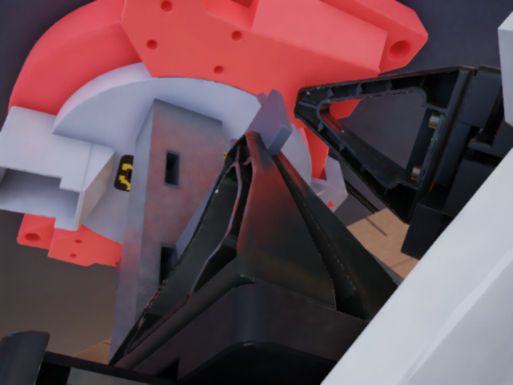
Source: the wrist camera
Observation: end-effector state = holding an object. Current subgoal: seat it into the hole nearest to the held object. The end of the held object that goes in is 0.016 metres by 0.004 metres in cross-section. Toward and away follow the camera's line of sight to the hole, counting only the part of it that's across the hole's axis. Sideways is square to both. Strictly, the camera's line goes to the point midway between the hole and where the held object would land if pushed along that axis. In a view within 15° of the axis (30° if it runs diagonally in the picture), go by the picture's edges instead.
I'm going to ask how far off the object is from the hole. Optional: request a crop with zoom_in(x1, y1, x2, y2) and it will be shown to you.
zoom_in(130, 210, 230, 310)
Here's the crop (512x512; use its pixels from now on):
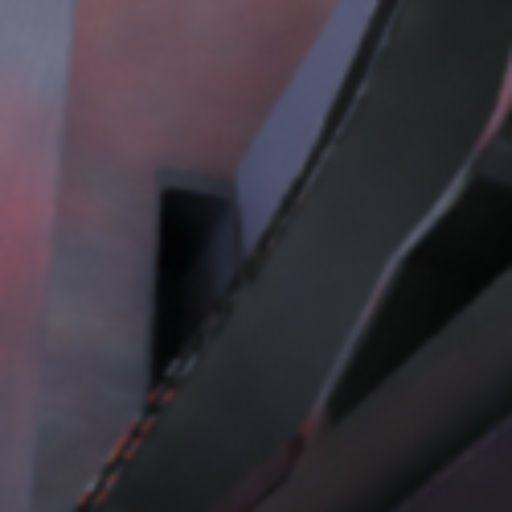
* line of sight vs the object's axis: 59°
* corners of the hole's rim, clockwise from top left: (161, 185), (234, 199), (226, 421), (148, 409)
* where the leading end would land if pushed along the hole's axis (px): (239, 280)
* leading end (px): (264, 246)
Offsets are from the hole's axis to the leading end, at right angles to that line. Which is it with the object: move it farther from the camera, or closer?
Move it closer to the camera, 3.6 mm.
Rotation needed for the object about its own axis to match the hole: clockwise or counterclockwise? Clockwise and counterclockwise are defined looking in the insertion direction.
counterclockwise
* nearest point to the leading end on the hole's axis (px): (217, 266)
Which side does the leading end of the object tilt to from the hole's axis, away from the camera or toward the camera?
toward
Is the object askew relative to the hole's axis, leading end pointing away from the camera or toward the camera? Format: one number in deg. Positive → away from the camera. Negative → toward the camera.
-22
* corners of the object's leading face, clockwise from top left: (231, 171), (281, 189), (299, 328), (245, 310)
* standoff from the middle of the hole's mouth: 4.8 mm
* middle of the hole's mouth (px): (193, 300)
